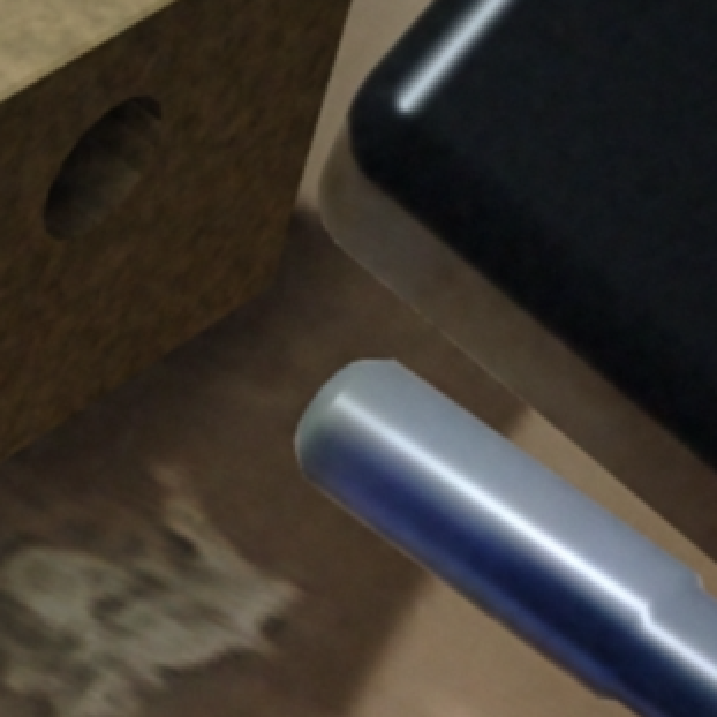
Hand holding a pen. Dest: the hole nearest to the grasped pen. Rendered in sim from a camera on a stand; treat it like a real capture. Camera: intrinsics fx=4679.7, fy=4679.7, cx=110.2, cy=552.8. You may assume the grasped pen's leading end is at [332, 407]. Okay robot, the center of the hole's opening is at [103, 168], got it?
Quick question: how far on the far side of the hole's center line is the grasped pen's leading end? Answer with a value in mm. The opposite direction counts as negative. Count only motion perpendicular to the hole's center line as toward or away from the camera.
8.1

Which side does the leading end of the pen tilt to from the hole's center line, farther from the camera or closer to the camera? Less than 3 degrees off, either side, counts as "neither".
neither

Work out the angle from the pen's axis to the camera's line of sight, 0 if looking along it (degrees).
68 degrees

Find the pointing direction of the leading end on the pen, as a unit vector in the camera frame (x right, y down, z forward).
[-0.73, -0.56, 0.39]

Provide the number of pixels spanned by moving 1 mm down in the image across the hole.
11.8

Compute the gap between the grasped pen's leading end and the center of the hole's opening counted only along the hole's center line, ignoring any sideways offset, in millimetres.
26.5 mm

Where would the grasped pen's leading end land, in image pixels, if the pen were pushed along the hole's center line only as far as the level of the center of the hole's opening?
[100, 239]
